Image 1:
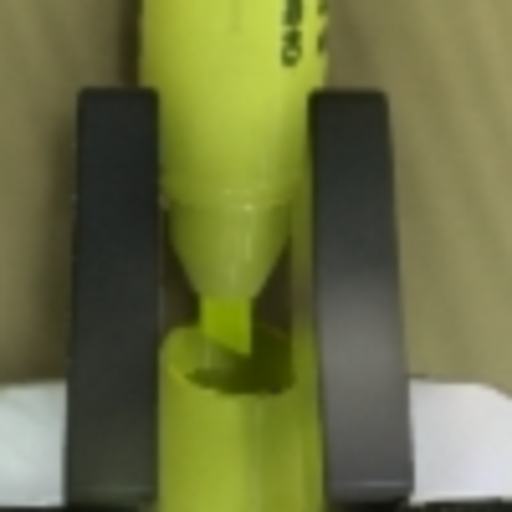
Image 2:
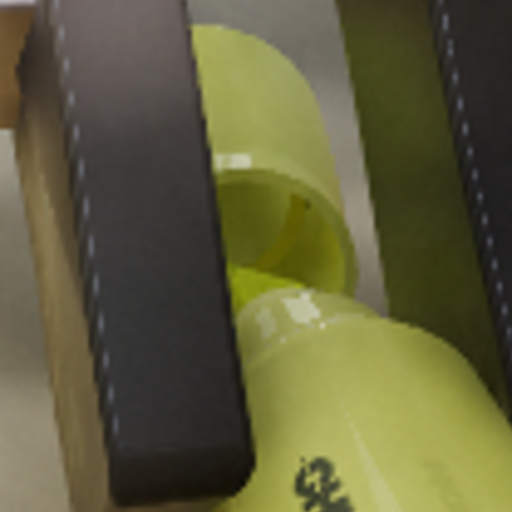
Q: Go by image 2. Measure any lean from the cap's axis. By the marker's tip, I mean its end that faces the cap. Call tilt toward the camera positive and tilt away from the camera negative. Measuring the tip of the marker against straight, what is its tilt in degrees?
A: +2°
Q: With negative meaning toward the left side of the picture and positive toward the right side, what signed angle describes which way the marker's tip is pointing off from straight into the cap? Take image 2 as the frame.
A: -3°
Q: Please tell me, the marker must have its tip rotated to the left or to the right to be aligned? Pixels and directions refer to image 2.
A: To the right.
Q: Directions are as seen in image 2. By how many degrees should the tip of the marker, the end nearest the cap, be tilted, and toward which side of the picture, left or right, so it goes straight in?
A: 3° to the right
